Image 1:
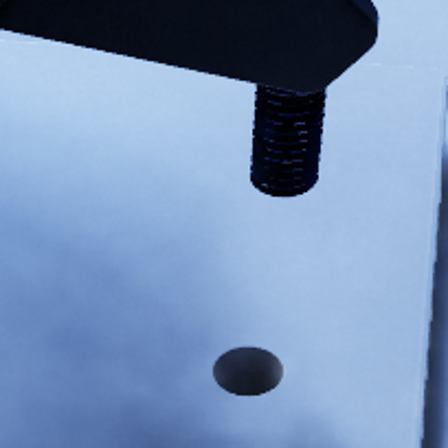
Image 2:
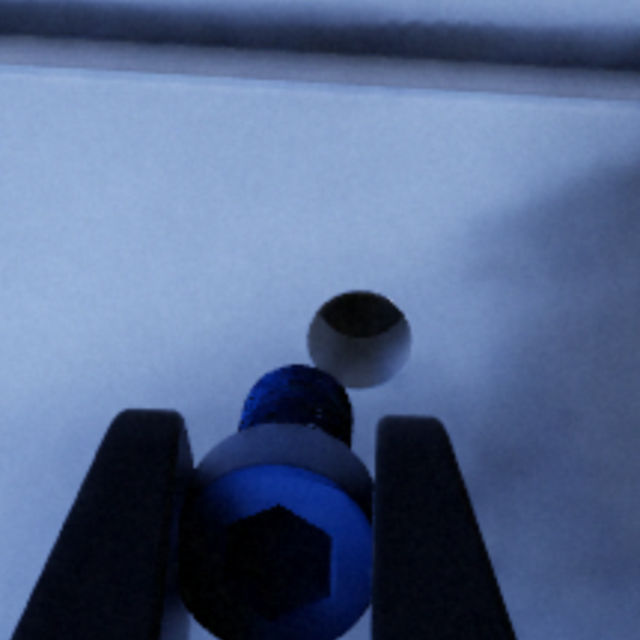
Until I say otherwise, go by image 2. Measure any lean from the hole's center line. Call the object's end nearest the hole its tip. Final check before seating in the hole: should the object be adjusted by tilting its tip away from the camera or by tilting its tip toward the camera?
It should be adjusted by tilting its tip 3° toward the camera.
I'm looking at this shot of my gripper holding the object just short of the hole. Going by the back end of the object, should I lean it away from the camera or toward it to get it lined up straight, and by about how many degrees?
Away from the camera, 3°
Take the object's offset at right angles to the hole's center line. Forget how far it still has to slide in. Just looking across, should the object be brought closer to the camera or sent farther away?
farther away
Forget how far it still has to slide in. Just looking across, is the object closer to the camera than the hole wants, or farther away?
closer
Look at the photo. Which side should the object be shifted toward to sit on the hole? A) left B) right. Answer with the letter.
B
